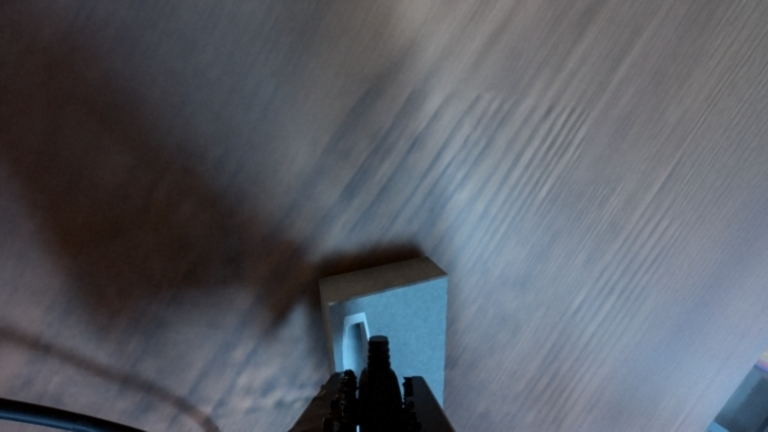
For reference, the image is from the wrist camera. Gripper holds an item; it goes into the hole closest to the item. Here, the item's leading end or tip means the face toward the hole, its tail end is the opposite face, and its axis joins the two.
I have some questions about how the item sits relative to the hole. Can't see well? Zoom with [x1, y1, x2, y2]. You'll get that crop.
[200, 162, 470, 432]
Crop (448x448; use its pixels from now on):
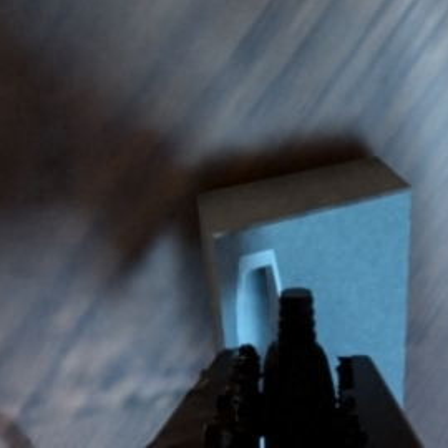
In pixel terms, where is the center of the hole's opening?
[263, 356]
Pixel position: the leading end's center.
[282, 408]
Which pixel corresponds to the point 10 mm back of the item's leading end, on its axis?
[302, 439]
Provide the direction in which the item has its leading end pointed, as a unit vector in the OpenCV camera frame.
[-0.34, 0.05, 0.94]
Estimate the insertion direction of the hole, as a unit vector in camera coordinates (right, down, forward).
[-0.36, -0.31, 0.88]
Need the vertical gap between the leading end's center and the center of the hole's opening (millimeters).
18.7 mm
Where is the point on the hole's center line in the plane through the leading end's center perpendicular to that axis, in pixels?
[295, 434]
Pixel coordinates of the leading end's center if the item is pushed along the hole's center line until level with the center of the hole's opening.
[252, 331]
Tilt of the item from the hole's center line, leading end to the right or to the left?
Left
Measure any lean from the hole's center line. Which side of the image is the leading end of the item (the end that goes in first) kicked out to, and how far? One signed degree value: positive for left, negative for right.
6°
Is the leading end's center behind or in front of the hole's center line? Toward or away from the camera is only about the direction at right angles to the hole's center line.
In front
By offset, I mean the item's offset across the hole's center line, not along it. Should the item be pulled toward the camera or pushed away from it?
pushed
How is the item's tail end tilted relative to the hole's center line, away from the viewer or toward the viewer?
Toward
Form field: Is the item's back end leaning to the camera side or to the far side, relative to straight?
The back end leans 20° to the camera side.
